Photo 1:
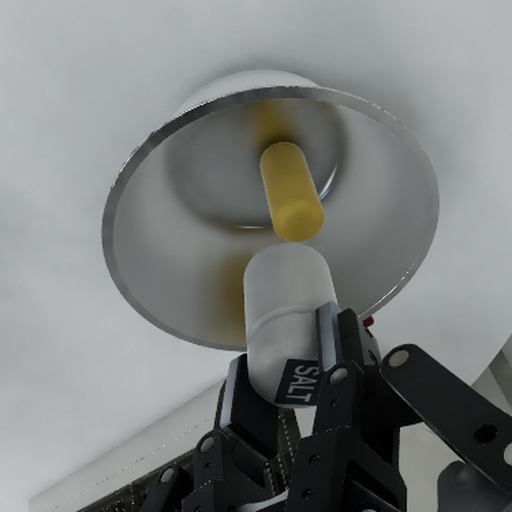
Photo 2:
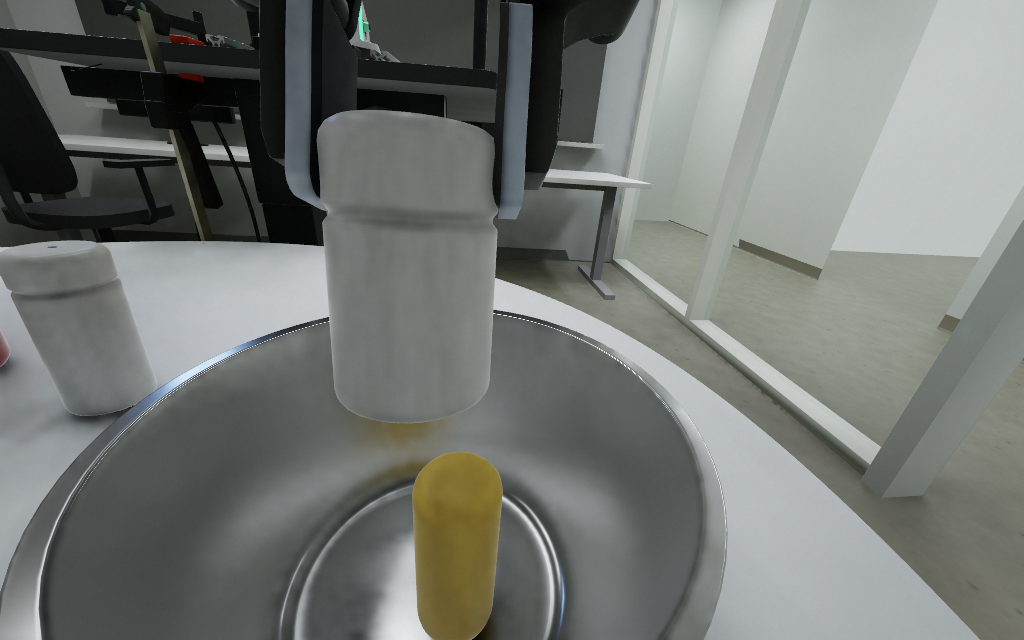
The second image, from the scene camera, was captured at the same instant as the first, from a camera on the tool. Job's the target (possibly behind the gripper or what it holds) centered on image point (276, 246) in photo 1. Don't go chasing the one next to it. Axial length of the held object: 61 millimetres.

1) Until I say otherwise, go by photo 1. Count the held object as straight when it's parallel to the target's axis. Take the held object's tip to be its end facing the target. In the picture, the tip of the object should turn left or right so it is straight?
left
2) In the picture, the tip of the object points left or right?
right
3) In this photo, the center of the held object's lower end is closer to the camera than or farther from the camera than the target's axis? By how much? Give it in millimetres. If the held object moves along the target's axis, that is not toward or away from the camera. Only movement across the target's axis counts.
farther, 7 mm
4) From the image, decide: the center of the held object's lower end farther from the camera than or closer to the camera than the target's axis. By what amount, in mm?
farther, 7 mm
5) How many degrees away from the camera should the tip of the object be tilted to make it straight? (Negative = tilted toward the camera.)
-6.9°
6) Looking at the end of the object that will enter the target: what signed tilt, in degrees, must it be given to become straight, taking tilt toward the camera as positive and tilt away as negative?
6.9°
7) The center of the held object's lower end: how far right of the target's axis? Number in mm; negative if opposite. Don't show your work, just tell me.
+1
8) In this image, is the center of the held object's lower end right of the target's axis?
yes
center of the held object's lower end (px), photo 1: (286, 274)
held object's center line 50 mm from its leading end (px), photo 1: (299, 361)
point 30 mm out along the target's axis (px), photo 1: (288, 296)
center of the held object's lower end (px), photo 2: (415, 388)
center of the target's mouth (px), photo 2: (428, 408)
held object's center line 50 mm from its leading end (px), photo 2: (413, 177)
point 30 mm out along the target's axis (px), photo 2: (426, 310)
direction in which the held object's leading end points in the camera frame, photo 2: [-0.06, 0.96, 0.28]
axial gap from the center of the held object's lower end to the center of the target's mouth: 12 mm
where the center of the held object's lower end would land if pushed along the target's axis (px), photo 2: (417, 424)
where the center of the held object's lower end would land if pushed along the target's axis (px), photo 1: (282, 256)
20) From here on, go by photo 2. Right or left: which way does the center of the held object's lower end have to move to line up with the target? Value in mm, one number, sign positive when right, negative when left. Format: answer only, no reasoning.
+3
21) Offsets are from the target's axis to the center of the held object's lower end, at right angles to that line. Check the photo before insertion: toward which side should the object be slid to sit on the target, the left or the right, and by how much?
The right, 3 mm
